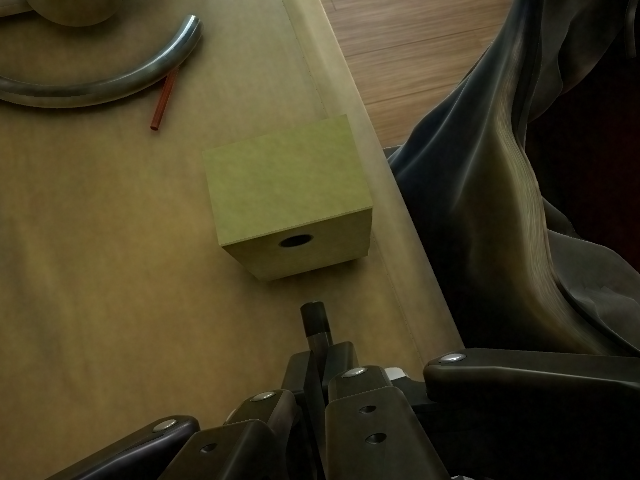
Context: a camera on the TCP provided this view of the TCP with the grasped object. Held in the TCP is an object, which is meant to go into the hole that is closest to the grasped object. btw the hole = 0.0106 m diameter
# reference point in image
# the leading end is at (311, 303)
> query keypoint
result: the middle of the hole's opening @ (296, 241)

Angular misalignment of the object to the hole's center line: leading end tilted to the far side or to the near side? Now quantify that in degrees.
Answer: 2.4° to the far side
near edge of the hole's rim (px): (294, 236)
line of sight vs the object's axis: 78.8°
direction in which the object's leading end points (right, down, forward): [-0.24, -0.92, 0.32]
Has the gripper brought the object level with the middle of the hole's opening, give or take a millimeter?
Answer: no
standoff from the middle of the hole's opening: 21.1 mm
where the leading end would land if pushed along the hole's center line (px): (296, 241)
